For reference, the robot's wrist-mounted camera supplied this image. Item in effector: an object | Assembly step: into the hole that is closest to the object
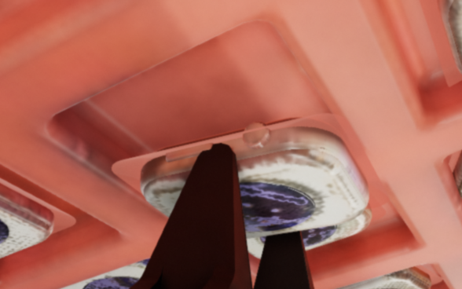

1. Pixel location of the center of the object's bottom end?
(256, 169)
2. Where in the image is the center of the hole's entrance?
(212, 140)
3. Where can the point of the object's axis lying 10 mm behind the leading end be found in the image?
(256, 209)
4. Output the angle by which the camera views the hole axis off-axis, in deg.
55 degrees
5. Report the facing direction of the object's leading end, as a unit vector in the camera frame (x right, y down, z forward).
[0.02, -0.87, 0.49]
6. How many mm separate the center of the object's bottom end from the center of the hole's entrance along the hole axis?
9.7 mm
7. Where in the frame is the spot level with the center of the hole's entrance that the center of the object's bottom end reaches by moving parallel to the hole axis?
(250, 135)
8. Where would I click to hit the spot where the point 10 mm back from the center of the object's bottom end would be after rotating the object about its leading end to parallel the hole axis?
(261, 207)
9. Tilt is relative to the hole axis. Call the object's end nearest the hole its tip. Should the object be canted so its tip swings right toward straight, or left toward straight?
Left
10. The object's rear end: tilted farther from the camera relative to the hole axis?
yes
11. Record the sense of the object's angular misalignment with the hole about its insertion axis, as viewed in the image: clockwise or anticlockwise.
clockwise
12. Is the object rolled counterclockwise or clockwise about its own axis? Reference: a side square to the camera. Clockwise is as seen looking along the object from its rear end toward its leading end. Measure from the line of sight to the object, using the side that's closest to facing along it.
counterclockwise
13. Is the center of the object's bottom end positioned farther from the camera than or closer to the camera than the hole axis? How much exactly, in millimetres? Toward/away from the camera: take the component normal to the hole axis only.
closer, 0.2 mm
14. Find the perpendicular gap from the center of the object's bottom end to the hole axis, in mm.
9.1 mm
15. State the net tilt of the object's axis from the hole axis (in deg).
8 degrees
